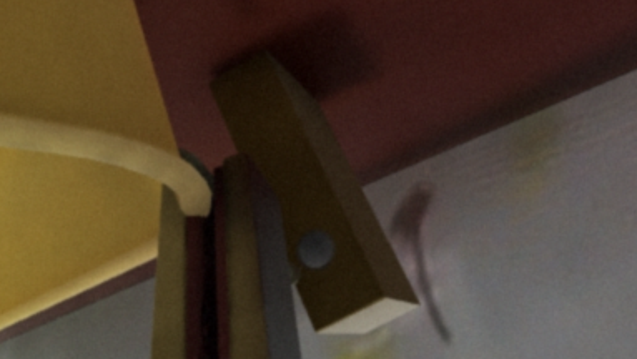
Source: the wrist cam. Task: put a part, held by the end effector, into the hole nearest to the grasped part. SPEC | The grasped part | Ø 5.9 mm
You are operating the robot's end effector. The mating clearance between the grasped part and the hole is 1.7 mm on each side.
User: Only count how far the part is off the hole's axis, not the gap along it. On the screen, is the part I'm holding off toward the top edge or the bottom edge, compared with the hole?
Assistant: bottom

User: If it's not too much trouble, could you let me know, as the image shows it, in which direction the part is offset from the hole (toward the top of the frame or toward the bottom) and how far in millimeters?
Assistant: Toward the bottom of the frame, 8.0 mm

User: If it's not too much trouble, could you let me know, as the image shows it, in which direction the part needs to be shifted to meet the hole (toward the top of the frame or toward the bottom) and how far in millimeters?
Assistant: Toward the top of the frame, 8.0 mm

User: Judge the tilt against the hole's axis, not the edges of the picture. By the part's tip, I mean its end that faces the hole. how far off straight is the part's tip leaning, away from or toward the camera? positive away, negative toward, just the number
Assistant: -6°

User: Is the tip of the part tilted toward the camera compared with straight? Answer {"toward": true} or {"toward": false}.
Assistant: {"toward": true}

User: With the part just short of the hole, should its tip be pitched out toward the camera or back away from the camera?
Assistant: Back away from the camera

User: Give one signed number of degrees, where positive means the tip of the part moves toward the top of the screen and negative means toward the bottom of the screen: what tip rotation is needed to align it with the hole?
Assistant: 17

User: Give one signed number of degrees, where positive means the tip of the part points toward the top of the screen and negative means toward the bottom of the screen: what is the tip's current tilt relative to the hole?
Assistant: -17
